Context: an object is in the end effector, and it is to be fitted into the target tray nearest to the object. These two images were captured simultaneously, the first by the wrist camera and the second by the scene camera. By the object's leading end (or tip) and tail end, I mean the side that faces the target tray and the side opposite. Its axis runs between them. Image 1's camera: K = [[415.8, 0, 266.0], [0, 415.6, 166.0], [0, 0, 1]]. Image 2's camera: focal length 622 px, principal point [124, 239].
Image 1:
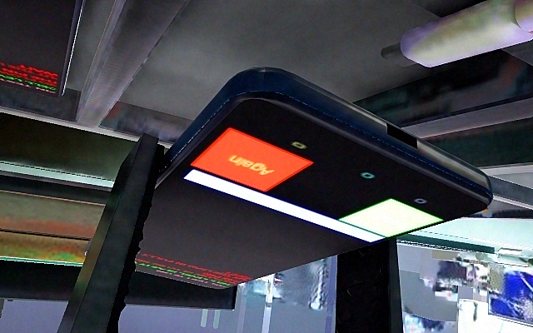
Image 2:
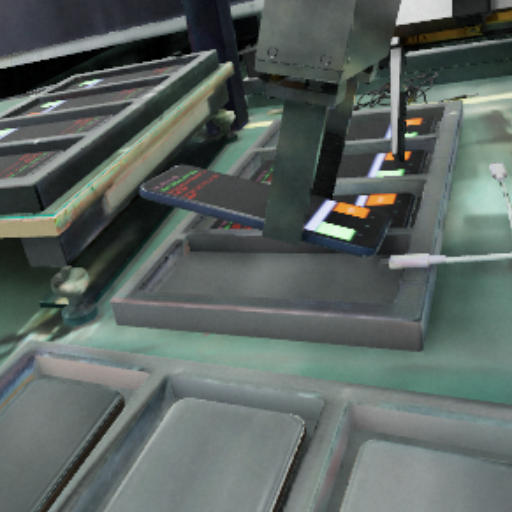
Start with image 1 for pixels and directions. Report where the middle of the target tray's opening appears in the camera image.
[251, 114]

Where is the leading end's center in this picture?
[231, 218]

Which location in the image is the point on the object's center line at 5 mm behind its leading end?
[229, 231]

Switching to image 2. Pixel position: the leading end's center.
[261, 211]

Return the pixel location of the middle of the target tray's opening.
[271, 263]

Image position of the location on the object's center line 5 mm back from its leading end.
[262, 204]

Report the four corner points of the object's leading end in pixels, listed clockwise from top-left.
[136, 198], [179, 173], [389, 224], [371, 262]

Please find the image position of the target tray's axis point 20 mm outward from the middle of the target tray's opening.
[267, 237]

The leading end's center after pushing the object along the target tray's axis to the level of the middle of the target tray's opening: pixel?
[270, 261]

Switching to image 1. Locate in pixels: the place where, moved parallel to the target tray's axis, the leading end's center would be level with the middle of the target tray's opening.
[245, 114]

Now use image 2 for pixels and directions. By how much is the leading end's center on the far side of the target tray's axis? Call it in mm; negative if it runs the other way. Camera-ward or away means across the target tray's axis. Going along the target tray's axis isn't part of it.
2.3

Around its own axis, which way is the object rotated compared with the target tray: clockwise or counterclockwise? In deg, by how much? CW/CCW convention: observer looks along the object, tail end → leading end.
0.5° clockwise

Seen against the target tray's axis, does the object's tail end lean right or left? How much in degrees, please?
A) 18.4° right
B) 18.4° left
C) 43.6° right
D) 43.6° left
A

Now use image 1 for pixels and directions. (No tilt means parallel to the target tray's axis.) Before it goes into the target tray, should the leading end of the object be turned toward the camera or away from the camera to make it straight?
toward

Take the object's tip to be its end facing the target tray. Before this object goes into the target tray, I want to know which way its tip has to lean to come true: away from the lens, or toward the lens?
Toward the lens
